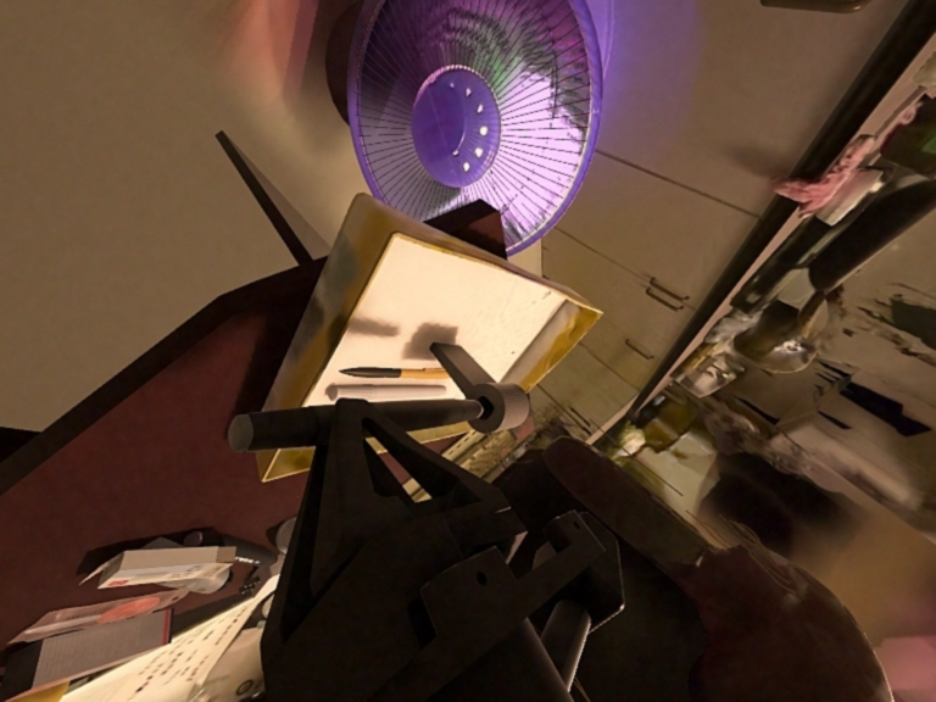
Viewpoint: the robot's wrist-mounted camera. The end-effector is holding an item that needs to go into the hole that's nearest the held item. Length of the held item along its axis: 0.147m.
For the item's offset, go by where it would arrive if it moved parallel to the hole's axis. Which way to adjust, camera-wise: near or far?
Far.
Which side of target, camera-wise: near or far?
Near.
